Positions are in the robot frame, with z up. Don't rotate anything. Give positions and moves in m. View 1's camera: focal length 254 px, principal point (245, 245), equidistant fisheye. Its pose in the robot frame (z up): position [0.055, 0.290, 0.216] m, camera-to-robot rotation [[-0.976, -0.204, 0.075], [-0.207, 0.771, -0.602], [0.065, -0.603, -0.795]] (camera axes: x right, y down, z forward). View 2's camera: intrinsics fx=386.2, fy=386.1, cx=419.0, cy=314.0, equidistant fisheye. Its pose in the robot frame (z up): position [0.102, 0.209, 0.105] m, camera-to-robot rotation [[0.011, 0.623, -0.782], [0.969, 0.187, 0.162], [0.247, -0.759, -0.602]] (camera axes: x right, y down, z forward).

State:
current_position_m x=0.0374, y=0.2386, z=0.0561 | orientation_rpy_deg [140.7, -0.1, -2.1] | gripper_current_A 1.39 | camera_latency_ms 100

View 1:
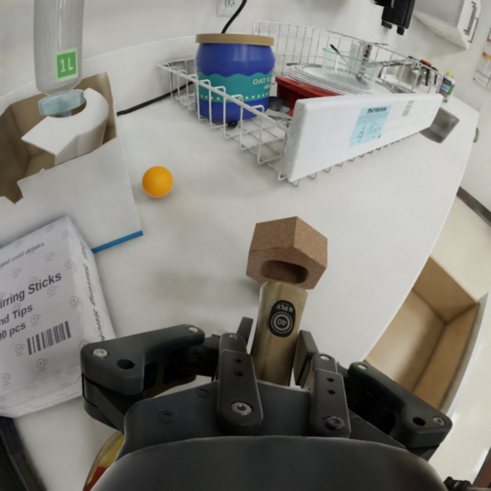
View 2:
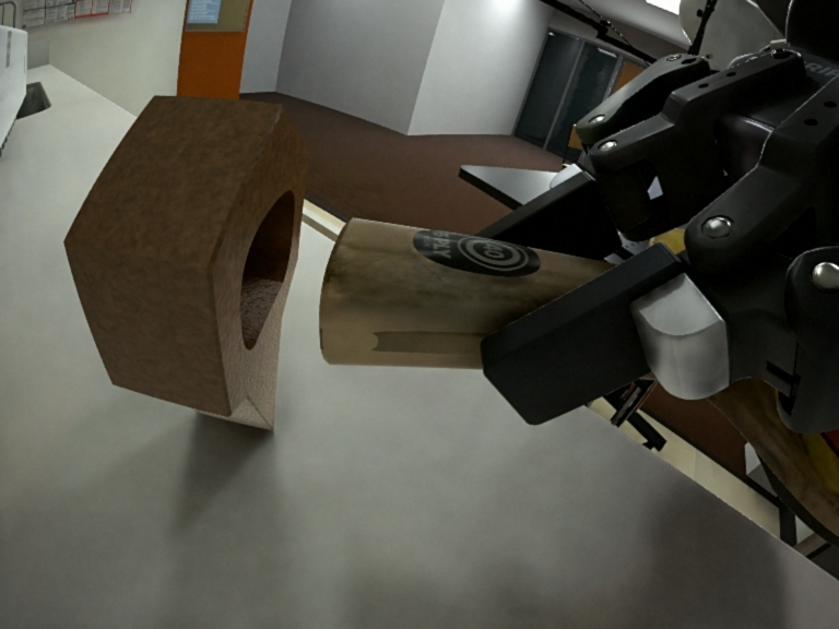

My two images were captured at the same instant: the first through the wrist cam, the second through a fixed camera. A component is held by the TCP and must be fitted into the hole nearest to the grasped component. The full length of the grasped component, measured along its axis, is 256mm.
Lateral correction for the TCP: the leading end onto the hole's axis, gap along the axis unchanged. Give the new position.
x=0.0403, y=0.2386, z=0.0606

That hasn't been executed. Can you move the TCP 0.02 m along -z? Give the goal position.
x=0.0374, y=0.2386, z=0.0361
